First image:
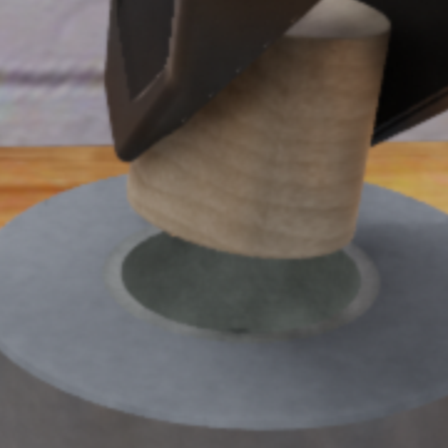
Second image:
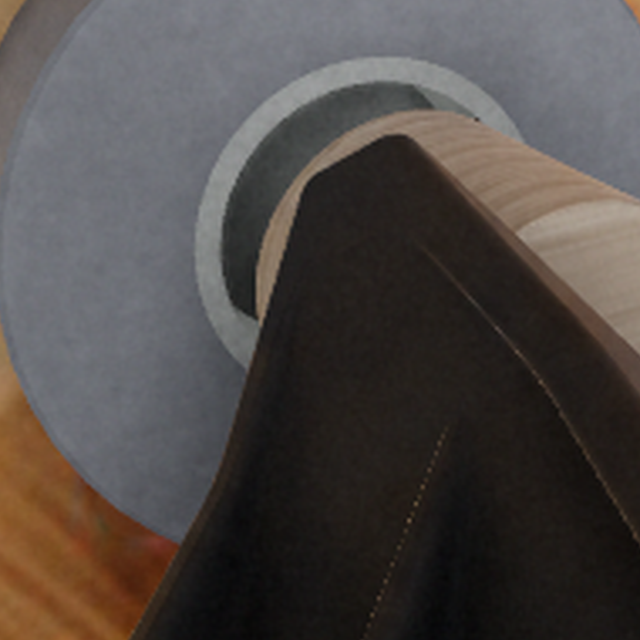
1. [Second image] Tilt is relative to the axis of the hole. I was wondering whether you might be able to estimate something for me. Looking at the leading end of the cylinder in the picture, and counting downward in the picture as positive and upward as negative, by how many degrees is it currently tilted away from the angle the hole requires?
-5°
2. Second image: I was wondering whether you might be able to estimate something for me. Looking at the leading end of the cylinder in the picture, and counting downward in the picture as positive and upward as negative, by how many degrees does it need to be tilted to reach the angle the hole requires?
+5°
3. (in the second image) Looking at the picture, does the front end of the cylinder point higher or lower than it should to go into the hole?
higher
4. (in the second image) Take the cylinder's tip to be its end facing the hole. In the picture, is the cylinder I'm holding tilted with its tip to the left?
Yes
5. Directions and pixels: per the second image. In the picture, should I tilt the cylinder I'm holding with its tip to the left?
No
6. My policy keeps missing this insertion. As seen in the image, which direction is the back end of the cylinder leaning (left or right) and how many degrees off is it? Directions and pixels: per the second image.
Right, 8 degrees
